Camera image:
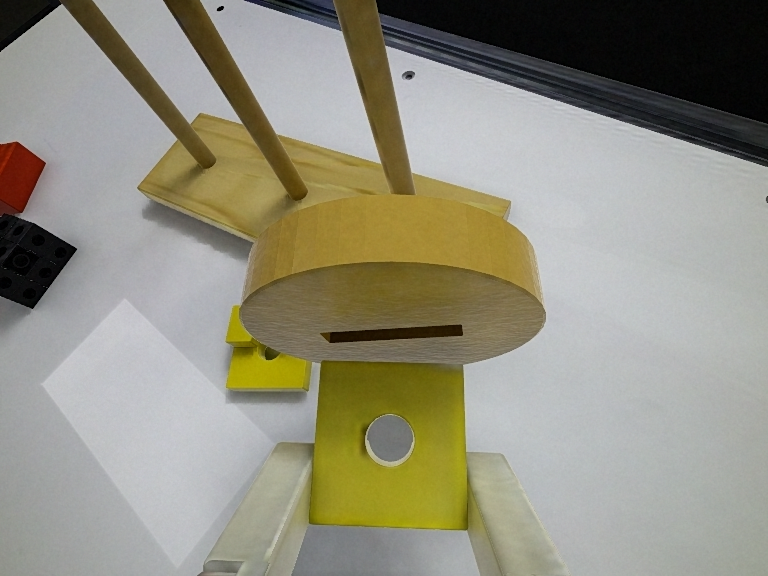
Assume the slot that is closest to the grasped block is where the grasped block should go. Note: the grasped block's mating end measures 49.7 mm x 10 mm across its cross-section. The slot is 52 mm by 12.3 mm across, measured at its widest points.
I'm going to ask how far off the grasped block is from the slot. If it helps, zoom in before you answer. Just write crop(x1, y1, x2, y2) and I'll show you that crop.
crop(250, 246, 580, 576)
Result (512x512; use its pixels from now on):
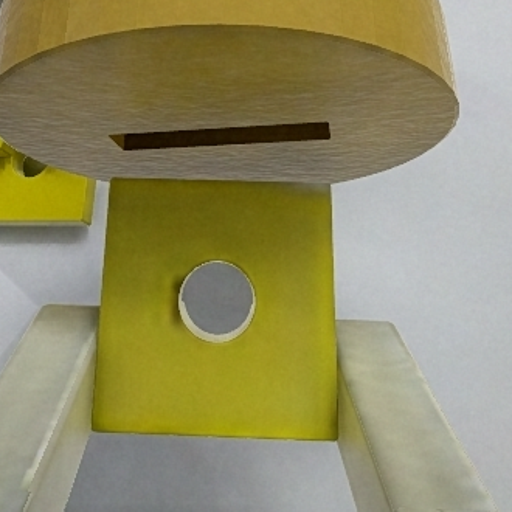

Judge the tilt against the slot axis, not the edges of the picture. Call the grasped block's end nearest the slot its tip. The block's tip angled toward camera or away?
toward

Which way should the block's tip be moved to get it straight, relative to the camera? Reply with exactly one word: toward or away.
away

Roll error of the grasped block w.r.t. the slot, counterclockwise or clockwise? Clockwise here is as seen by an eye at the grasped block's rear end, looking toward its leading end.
clockwise

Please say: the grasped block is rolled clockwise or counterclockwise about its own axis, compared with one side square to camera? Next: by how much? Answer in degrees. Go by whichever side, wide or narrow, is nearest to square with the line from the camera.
counterclockwise, 1 degree
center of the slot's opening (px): (219, 137)
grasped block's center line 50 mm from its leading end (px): (214, 426)
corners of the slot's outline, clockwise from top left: (107, 134), (328, 121), (330, 139), (123, 150)
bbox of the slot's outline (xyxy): [107, 121, 330, 150]
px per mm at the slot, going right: 4.2
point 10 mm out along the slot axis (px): (219, 178)
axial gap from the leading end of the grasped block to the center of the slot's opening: 11 mm
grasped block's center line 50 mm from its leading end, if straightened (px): (218, 431)
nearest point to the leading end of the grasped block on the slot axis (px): (219, 182)
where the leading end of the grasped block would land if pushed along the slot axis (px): (220, 137)
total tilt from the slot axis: 7 degrees
